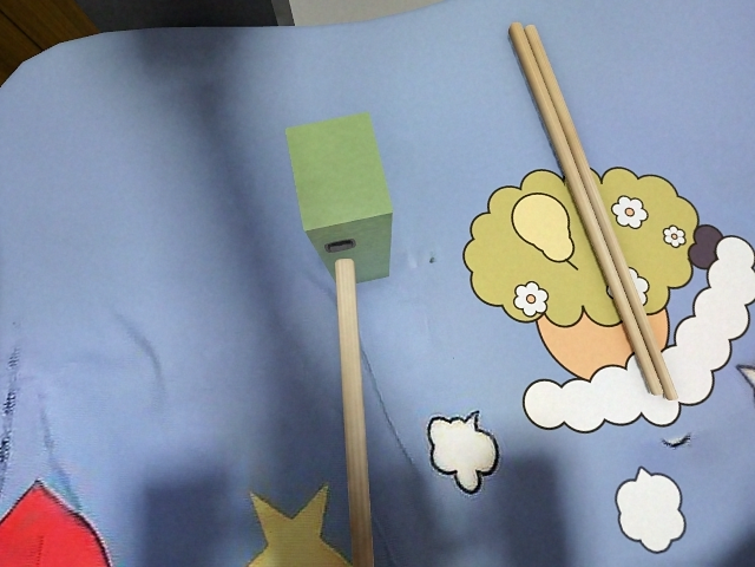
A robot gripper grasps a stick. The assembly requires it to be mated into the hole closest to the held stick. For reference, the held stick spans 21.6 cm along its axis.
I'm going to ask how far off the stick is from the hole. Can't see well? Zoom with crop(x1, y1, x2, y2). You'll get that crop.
crop(300, 200, 430, 330)
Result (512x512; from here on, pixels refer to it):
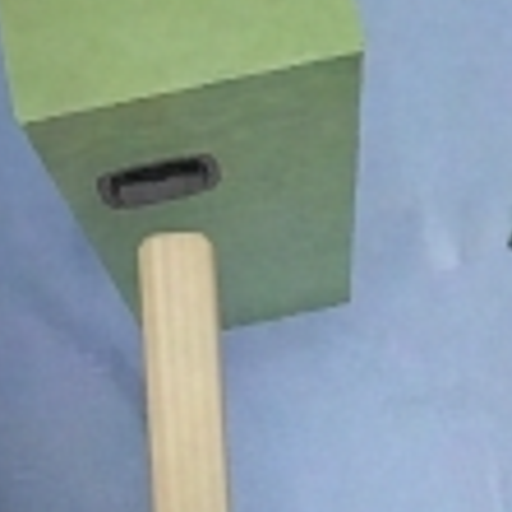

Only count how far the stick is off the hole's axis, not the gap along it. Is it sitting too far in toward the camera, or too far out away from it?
Too far in toward the camera

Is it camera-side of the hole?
Yes.

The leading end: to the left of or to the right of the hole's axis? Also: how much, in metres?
right, 0.0004 m

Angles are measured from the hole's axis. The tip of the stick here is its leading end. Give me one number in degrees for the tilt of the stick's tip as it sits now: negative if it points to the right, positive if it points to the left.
-8°

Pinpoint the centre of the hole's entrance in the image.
(159, 182)

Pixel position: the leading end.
(176, 240)

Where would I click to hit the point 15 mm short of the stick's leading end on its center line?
(186, 417)

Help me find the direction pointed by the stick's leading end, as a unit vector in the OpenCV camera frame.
[-0.07, -0.99, 0.16]

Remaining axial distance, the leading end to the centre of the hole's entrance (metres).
0.0065 m

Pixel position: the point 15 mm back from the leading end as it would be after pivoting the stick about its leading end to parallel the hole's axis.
(211, 411)

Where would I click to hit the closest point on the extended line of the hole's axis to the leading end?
(173, 252)
